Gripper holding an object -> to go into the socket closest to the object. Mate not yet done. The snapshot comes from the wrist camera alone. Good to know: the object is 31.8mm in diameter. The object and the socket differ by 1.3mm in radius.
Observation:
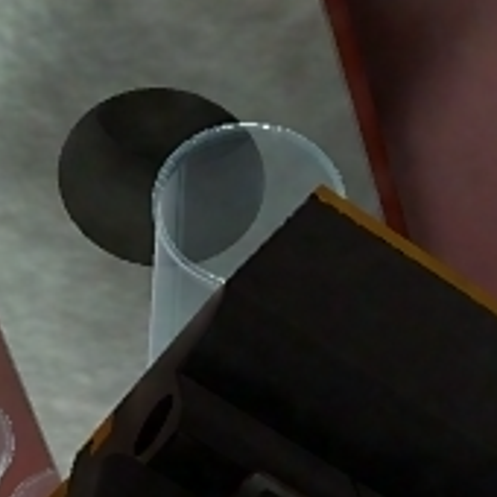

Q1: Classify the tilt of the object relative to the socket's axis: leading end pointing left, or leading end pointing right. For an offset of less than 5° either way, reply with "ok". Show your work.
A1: Leading end at [249, 205]
10 mm back along its center line: [247, 240]
If it were straight, that would be at [246, 240]
The difference has a component of 0.3 px right
At about 6.31 px/mm, that's 0.3 / 6.31 = 0.0 mm
Its back end leans asin(0.0 / 10) = 0° that way
Answer: ok
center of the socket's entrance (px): [161, 180]
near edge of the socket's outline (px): [171, 88]
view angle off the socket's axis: 32°
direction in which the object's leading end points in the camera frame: [0.01, -0.37, 0.93]
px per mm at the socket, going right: 6.0
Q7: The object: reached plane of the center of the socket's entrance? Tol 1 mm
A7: no
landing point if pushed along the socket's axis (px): [250, 196]
